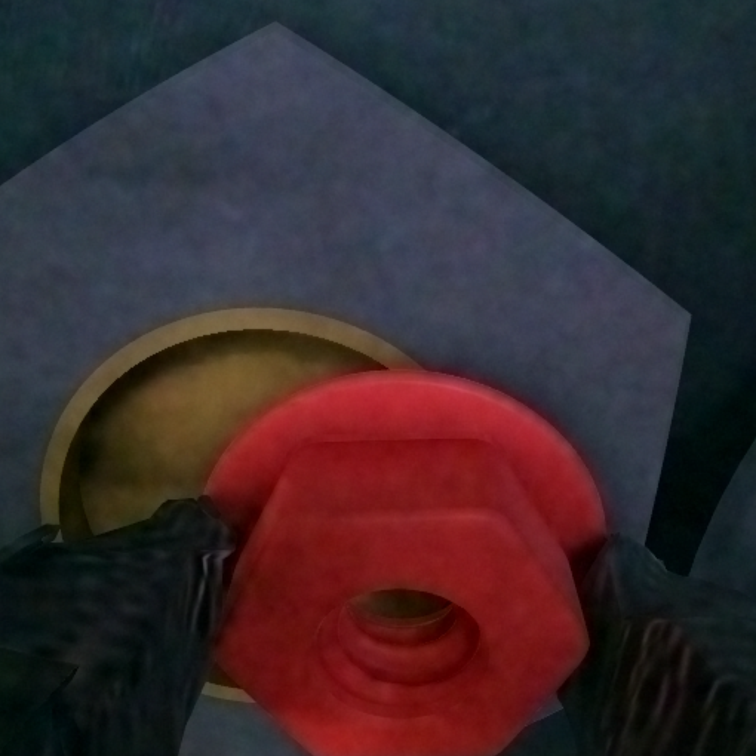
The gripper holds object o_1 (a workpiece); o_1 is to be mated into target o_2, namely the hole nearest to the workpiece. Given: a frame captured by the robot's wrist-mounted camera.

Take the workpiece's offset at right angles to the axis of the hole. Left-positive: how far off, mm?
-11.8 mm
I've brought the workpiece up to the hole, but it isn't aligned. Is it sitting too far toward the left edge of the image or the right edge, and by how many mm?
The right edge, 11.8 mm
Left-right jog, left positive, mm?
11.8 mm
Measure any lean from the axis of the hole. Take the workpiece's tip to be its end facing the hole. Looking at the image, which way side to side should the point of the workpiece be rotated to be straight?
Left
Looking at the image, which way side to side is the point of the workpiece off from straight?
Right
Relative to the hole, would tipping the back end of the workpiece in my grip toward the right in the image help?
Yes
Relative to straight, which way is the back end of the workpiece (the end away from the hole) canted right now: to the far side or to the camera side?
Far side
